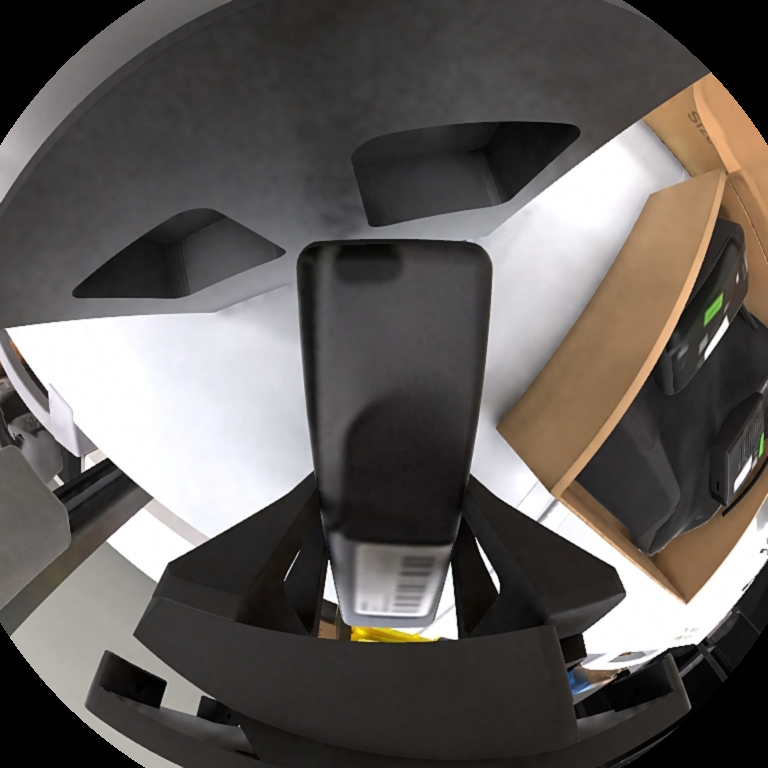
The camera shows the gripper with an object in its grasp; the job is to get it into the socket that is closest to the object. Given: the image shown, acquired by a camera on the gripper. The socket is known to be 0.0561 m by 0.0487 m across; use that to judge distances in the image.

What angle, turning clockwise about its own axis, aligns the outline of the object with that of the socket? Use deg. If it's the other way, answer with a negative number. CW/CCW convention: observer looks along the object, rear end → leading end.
1

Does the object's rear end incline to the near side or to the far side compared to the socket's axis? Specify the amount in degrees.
6 deg to the far side

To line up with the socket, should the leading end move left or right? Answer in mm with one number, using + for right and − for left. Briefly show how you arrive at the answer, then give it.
Leading end at (393, 245), socket at (455, 181)
Gap along the axis ≈ 11.0 mm
Pushed straight in, it lands at (383, 210)
Its miss has a component of 78.5 px left
Scale that way ≈ 3.72 px/mm
Offset = 78.5 / 3.72 = 21.1 mm
=> 21.1

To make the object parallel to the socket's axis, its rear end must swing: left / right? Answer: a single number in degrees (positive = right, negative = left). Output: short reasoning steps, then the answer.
Leading end at (393, 245)
50 mm back along its center line: (393, 409)
If it were straight, that would be at (434, 414)
The difference has a component of 42.2 px left
At about 3.21 px/mm, that's 42.2 / 3.21 = 13.1 mm
Its rear end leans asin(13.1 / 50) = 15° that way, so its leading end points right
=> 15

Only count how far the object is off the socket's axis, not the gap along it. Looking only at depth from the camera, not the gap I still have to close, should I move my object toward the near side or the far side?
Toward the near side.

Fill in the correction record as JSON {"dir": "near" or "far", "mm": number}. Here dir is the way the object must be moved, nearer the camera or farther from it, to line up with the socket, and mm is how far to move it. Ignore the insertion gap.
{"dir": "near", "mm": 8.3}
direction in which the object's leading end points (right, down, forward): [-0.01, -0.93, -0.36]
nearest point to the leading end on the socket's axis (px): (468, 220)
